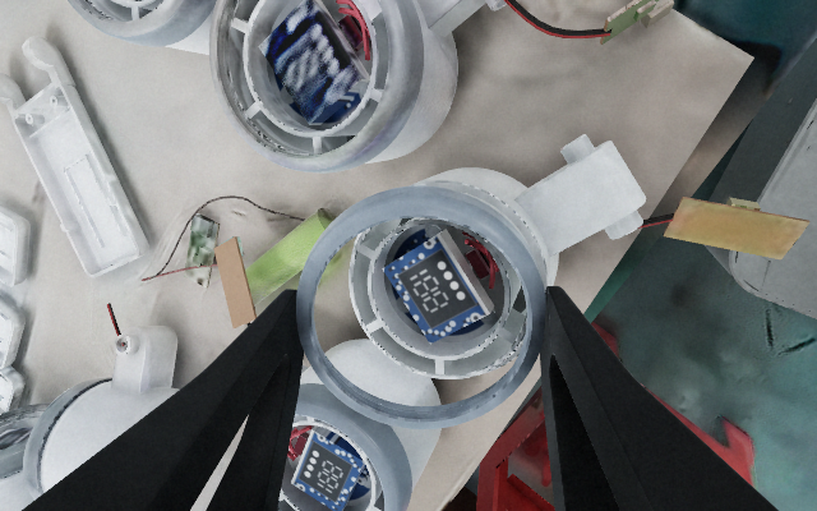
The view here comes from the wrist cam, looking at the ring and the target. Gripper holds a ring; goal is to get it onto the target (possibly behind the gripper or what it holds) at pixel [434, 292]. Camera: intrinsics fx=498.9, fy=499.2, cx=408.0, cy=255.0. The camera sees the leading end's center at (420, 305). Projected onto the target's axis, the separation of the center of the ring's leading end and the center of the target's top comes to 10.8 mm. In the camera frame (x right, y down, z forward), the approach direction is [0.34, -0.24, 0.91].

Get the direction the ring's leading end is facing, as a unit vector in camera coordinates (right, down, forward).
[0.06, -0.28, 0.96]
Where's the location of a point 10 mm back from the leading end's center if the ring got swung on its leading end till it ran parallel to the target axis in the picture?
(407, 320)
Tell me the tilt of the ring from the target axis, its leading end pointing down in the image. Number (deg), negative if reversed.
-1
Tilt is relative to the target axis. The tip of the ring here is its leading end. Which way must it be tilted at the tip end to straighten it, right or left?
right
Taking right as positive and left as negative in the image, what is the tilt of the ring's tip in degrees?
-16°
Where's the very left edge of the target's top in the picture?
(347, 282)
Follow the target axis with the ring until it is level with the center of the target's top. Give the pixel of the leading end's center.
(433, 292)
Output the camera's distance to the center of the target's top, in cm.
13.4 cm
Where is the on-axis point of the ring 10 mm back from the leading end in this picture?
(419, 322)
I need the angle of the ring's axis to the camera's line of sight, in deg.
22 deg
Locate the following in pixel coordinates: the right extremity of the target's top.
(533, 303)
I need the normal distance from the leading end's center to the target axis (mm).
0.4 mm
